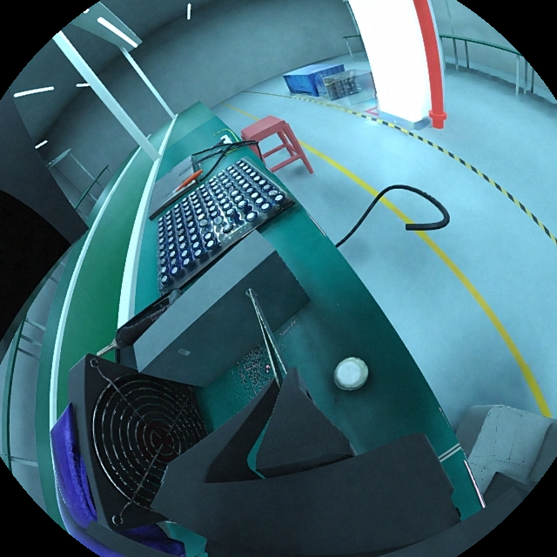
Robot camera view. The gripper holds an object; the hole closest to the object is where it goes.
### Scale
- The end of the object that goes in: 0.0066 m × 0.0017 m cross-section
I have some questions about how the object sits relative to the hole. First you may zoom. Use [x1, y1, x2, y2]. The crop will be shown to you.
[220, 250, 320, 350]
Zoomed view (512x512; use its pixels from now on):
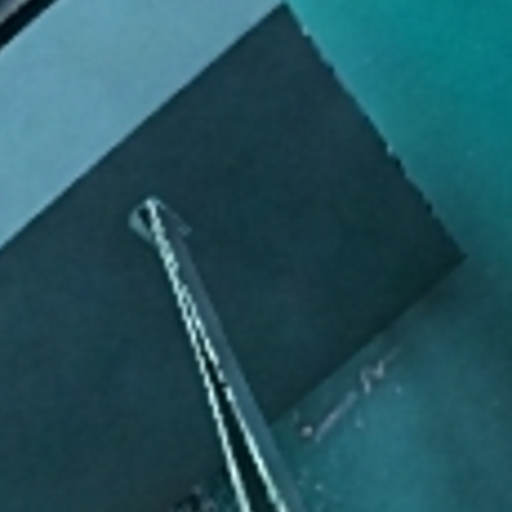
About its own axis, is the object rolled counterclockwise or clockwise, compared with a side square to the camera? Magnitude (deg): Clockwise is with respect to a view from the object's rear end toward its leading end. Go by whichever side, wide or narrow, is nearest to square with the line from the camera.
Unclear from this view: somewhere between 3 degrees clockwise and 30 degrees counterclockwise. I'd look again from closer, or from another side.
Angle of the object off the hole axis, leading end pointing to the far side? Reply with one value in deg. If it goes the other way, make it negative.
-11
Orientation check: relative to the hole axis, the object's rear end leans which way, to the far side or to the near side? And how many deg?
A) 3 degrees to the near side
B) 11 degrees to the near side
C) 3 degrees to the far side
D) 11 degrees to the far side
D
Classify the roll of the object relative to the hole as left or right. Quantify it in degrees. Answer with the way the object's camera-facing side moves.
Can't tell exactly from this view: probably between 7 degrees left and 26 degrees right. A closer look or another angle would help.
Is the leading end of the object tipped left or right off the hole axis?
Right
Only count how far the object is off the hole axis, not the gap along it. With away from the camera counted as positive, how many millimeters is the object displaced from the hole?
-8.4 mm
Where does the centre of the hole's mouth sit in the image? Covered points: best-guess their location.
[158, 225]
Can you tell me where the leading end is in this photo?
[158, 209]
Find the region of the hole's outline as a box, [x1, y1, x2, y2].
[132, 200, 185, 248]
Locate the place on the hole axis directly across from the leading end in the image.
[174, 249]
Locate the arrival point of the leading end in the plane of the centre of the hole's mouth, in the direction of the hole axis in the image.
[141, 185]
